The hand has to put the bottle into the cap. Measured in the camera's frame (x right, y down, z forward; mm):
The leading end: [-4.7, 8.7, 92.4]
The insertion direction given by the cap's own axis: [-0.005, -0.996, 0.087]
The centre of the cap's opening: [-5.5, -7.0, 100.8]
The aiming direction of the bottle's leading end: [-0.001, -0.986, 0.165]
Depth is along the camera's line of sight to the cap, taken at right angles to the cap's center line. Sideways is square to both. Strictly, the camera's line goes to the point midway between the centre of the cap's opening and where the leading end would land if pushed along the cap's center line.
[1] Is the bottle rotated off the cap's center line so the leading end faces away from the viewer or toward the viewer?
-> away

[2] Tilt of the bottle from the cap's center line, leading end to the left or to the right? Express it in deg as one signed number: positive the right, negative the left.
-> 0.5

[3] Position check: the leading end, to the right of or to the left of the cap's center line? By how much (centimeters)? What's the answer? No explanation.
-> 0.0 cm

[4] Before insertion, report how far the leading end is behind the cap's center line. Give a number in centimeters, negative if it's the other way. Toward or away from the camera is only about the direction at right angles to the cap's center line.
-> -0.7
